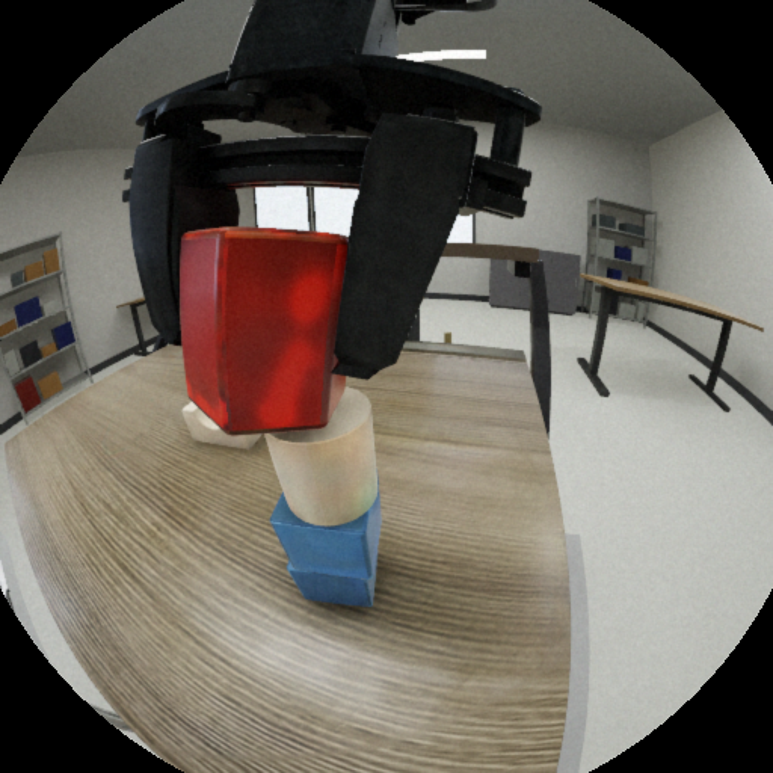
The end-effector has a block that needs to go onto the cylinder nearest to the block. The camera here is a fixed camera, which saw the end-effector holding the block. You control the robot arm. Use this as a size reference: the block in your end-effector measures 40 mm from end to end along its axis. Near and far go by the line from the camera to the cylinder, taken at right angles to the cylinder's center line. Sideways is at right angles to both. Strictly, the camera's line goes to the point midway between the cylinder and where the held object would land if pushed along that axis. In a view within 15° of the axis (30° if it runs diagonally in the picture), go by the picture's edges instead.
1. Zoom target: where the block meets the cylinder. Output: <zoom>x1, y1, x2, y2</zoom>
<zoom>120, 170, 440, 490</zoom>
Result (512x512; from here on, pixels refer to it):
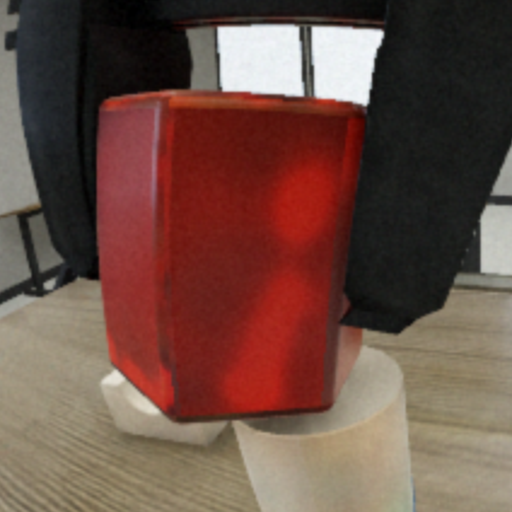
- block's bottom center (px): (237, 361)
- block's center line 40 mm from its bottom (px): (249, 100)
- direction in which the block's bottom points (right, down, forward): [-0.16, 0.90, 0.41]
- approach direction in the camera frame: [0.04, 0.89, 0.45]
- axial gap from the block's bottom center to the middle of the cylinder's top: 4.3 mm
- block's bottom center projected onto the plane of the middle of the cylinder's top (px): (243, 384)
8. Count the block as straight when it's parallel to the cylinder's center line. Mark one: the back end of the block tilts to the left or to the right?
right
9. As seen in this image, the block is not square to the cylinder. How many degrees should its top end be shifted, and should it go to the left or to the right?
11 degrees, to the left
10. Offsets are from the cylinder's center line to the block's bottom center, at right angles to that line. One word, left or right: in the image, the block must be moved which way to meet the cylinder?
right
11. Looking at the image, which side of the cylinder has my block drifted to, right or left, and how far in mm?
Left, 11.4 mm
